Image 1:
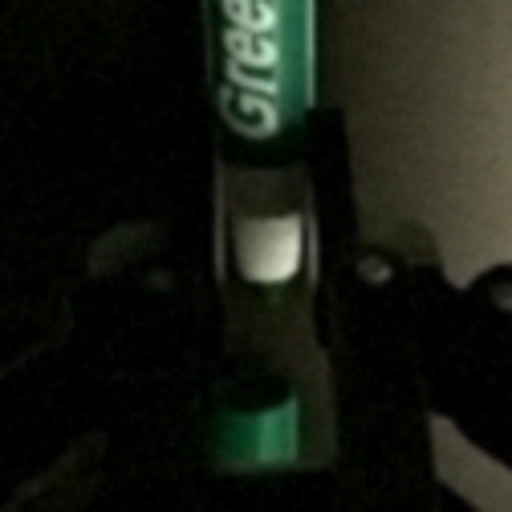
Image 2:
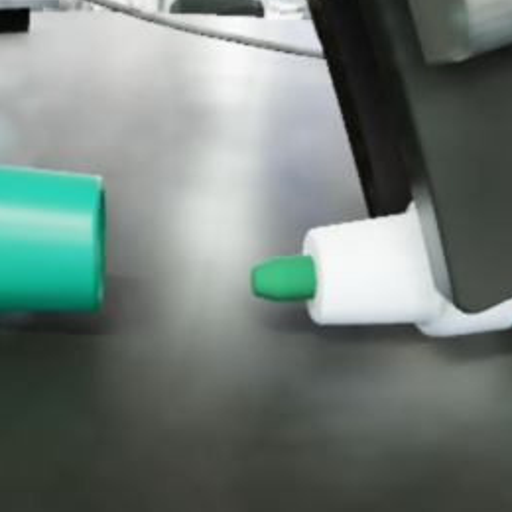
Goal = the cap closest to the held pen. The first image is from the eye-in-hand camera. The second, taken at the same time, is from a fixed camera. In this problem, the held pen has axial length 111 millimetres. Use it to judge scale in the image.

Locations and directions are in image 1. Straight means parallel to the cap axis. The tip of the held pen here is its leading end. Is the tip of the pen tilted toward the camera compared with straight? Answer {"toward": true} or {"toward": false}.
{"toward": false}
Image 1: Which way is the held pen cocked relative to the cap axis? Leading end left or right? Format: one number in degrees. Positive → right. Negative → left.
+1
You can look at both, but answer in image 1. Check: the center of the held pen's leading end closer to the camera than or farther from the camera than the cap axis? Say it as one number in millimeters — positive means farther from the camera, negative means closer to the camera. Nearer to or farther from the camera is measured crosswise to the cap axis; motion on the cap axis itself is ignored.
+3.1
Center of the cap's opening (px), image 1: [252, 391]
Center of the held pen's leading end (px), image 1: [269, 301]
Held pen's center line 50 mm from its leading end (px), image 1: [259, 40]
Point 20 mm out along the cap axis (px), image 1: [250, 295]
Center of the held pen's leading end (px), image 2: [251, 281]
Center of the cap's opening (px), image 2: [101, 243]
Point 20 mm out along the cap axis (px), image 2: [271, 248]
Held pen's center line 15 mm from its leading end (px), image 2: [377, 271]
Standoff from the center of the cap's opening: 17.4 mm
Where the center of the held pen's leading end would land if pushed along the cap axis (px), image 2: [98, 277]
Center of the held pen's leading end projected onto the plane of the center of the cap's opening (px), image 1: [270, 382]
